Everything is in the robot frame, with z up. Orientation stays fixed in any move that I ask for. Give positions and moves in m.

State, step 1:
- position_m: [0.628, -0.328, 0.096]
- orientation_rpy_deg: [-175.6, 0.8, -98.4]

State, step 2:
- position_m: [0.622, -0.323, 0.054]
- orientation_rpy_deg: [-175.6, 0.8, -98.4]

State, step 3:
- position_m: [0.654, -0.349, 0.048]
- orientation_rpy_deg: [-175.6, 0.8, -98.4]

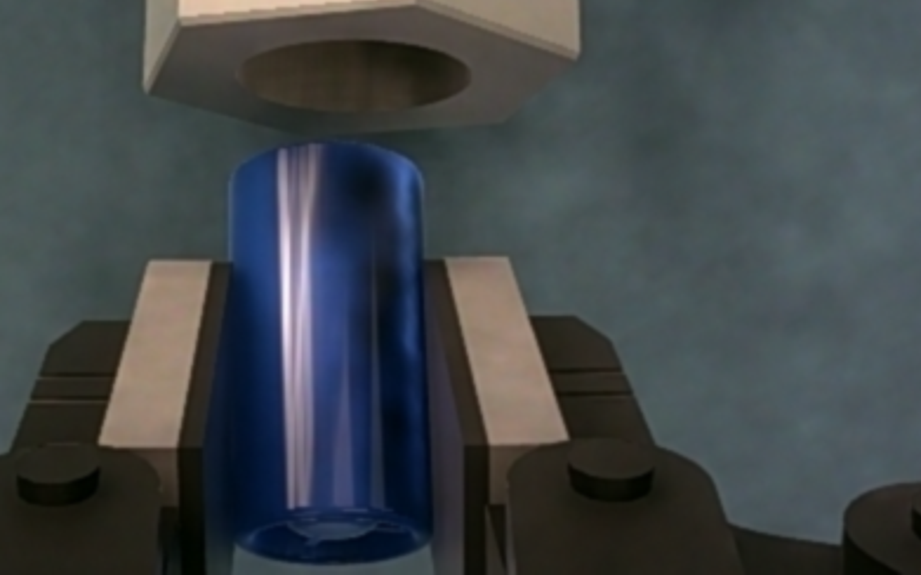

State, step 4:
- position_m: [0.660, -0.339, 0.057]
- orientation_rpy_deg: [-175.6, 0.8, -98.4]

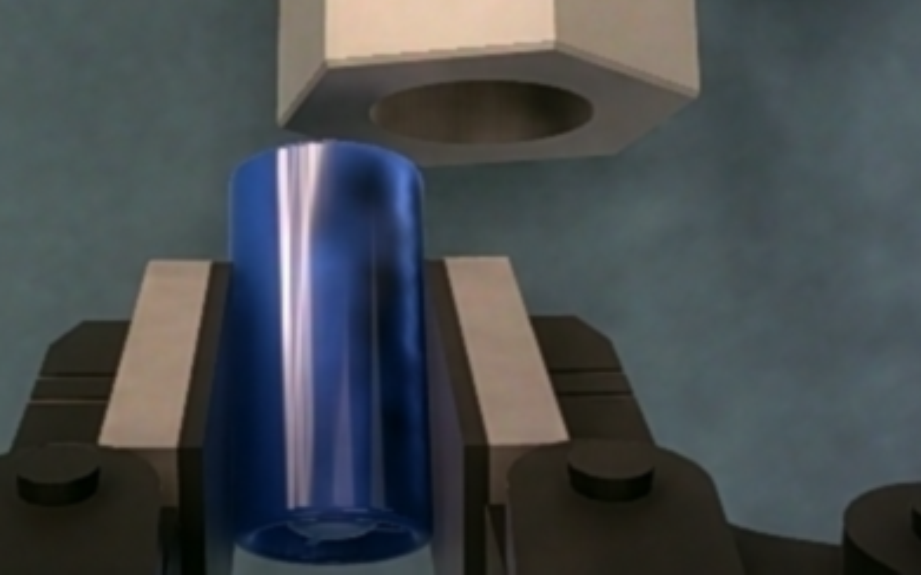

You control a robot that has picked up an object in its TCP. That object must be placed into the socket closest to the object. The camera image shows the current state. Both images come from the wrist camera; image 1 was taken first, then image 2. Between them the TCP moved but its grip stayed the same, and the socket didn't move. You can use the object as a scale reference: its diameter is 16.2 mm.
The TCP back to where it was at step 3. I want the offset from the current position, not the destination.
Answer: [-0.006, -0.010, -0.009]
